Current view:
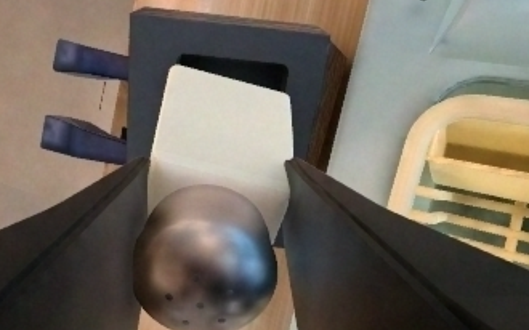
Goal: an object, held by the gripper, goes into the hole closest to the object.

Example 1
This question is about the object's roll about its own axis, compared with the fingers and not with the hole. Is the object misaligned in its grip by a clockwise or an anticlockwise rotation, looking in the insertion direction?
Clockwise

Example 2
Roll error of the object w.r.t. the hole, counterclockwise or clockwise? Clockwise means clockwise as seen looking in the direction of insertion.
Clockwise

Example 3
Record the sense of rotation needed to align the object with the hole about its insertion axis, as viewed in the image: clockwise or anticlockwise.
anticlockwise

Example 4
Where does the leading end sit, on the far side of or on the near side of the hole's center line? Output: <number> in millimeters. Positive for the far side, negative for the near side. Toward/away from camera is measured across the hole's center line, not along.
-3.4

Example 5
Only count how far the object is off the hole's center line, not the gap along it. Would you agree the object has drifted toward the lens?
Yes

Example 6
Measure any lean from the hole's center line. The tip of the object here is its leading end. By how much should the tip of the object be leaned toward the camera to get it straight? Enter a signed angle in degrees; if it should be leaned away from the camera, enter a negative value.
-2°

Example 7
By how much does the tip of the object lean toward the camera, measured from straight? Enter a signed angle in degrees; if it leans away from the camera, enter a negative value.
2°
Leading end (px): (216, 133)
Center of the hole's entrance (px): (227, 113)
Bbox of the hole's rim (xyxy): [170, 52, 289, 168]
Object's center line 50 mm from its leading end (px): (208, 219)
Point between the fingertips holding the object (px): (214, 172)
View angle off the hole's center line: 16 deg
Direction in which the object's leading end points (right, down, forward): [0.04, -0.43, 0.90]
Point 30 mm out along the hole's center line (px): (226, 140)
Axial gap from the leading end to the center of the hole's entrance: 34.2 mm
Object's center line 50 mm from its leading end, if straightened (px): (209, 212)
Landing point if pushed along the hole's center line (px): (219, 103)
